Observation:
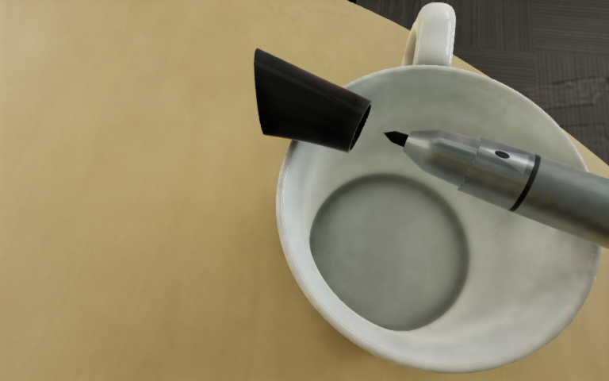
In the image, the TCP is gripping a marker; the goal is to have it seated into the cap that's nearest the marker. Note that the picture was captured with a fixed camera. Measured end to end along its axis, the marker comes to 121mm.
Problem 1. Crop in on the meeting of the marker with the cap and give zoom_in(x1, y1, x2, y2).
zoom_in(330, 40, 500, 210)
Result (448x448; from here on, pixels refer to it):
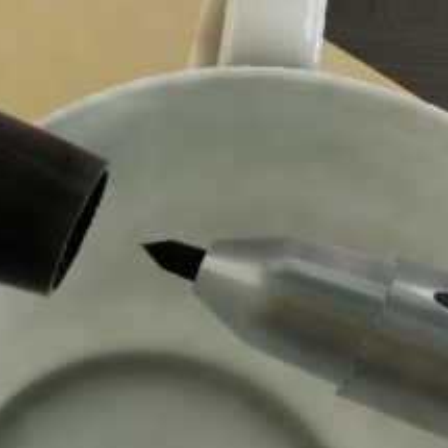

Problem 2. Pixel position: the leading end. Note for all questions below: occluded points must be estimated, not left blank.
[140, 244]

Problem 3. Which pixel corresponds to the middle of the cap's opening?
[79, 231]

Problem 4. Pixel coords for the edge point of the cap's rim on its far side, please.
[85, 233]

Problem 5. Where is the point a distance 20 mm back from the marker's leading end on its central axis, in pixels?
[327, 312]

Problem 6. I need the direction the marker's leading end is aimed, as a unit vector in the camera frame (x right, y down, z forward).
[-0.88, -0.38, 0.29]

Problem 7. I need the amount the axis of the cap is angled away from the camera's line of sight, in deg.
83

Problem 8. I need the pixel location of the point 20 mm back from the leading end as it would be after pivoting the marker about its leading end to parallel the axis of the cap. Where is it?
[319, 324]

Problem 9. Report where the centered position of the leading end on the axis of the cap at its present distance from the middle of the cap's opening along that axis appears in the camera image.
[135, 256]

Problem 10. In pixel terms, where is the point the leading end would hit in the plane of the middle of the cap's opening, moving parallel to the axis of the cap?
[83, 219]

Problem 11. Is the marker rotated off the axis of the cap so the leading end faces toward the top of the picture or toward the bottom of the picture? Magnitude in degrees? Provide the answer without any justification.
4° down

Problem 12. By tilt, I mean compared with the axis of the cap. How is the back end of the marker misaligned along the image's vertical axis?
Tilted up

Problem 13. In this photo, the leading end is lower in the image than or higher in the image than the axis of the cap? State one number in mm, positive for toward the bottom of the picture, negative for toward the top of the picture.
-1.3

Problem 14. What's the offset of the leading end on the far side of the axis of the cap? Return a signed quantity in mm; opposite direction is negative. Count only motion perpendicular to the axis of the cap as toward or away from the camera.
-1.1

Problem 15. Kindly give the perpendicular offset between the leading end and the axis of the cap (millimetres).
1.7
